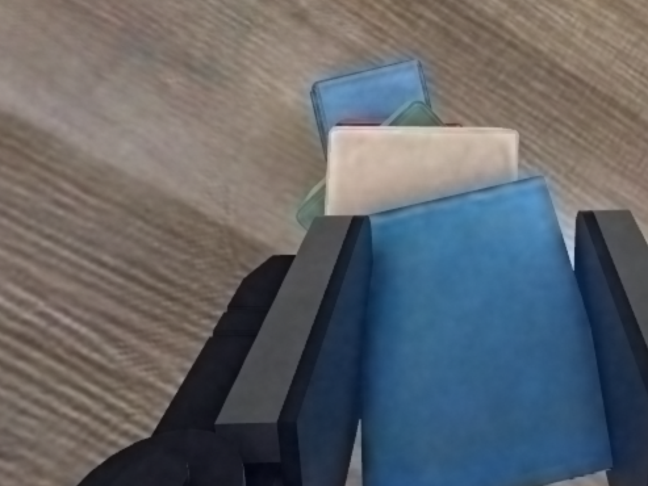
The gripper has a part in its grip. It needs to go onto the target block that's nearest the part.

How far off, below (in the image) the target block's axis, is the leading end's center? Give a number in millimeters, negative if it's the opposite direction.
9.3
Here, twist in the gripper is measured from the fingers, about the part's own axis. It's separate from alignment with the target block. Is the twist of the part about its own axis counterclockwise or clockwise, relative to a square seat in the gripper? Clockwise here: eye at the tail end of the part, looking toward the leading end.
Counterclockwise
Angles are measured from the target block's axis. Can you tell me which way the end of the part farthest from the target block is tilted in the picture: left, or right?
Left
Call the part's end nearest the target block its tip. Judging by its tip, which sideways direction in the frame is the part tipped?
Right
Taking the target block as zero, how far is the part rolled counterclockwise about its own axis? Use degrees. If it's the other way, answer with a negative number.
14
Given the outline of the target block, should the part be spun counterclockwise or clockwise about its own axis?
Clockwise
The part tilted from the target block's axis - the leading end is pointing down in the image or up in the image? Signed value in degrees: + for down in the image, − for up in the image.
0
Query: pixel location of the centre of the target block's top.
(423, 221)
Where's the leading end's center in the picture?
(471, 286)
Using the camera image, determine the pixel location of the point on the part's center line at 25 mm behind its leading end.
(471, 351)
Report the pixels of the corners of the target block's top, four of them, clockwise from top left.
(327, 127), (519, 129), (517, 311), (319, 320)
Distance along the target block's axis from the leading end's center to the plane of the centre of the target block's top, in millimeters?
Hard to tell from nearly end-on: roughly 0 to 10 mm. A side view would settle it.
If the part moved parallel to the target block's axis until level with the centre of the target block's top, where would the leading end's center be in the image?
(467, 279)
